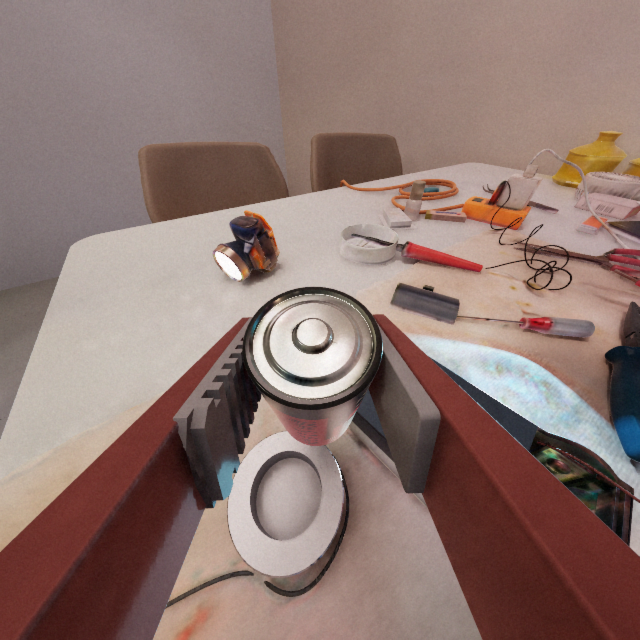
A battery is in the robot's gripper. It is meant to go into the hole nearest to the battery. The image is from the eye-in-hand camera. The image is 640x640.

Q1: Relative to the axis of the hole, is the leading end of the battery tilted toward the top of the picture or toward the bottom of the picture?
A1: up

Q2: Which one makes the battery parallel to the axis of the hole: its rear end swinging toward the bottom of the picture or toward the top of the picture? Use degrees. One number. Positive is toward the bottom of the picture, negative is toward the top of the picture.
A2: -10

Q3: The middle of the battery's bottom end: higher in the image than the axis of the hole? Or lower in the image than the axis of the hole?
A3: higher

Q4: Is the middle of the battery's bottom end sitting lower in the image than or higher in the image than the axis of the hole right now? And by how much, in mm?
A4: higher, 24.6 mm
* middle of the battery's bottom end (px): [316, 404]
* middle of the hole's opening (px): [286, 490]
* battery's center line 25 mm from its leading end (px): [315, 385]
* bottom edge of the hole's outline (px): [282, 540]
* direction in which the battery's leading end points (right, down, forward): [0.00, 0.58, 0.81]

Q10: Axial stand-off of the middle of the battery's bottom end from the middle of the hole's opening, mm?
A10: Can't tell exactly when looking along the axis: probably 36 to 51 mm. A look from the side would help.
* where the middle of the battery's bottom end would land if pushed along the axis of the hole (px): [317, 435]
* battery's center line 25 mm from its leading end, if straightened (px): [315, 374]
